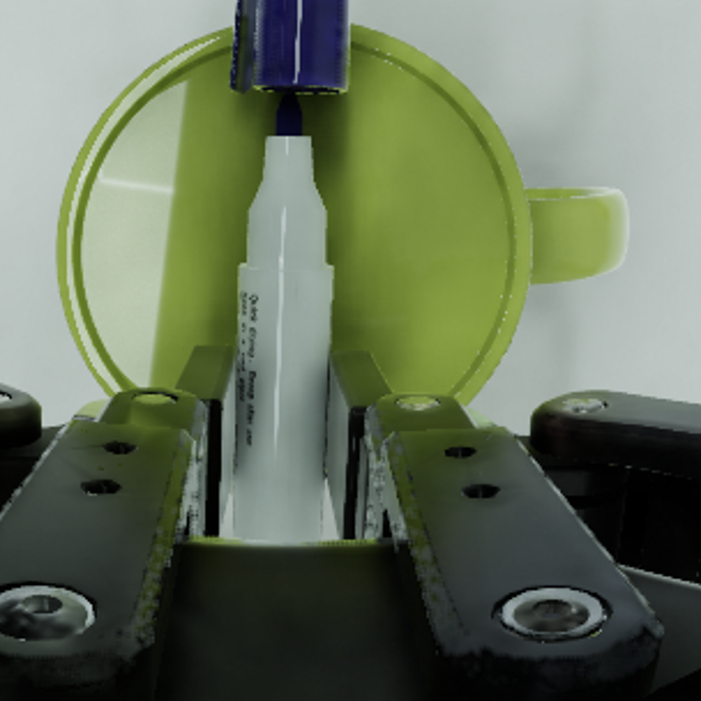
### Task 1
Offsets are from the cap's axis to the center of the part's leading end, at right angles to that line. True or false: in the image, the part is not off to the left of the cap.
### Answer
False

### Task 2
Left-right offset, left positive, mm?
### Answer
1.8 mm

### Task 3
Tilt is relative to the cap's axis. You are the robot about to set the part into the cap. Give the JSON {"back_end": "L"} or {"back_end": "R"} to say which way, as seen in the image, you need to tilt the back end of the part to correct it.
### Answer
{"back_end": "L"}
